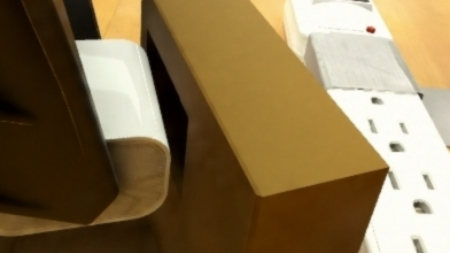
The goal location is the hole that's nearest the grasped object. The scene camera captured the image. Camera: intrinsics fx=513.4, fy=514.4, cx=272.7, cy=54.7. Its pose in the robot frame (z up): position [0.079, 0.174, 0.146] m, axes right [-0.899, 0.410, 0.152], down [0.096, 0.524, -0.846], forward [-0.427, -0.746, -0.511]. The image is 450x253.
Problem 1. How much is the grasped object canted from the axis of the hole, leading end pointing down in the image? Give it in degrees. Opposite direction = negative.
4

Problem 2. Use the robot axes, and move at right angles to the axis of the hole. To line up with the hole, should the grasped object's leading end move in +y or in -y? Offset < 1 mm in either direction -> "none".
-y

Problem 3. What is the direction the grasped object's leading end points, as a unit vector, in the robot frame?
[-1.00, 0.10, -0.01]

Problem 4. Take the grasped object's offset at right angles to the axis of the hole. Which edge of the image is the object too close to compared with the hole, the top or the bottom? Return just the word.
bottom

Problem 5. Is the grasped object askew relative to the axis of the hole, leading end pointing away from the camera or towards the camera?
Towards

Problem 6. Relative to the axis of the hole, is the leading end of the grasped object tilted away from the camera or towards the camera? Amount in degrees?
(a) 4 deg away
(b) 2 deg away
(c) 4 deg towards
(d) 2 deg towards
c

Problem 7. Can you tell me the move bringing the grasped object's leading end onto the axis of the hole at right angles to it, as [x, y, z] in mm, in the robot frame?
[0.0, -2.1, 1.9]

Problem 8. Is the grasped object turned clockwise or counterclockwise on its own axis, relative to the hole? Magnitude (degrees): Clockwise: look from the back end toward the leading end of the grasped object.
1 deg clockwise

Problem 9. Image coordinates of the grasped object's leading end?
(157, 120)

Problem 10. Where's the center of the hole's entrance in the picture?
(163, 109)

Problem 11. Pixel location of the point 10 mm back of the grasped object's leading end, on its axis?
(118, 123)

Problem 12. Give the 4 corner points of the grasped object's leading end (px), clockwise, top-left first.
(148, 48), (172, 145), (166, 205), (145, 102)

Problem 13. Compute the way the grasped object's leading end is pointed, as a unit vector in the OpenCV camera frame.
[0.93, -0.03, 0.36]

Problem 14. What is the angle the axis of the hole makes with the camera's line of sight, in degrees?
77

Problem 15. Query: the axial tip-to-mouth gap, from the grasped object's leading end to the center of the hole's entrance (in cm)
0.2

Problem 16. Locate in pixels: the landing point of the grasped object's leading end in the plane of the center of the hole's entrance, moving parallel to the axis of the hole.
(164, 119)

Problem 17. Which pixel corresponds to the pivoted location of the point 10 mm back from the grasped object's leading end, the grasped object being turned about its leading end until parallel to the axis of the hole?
(119, 126)
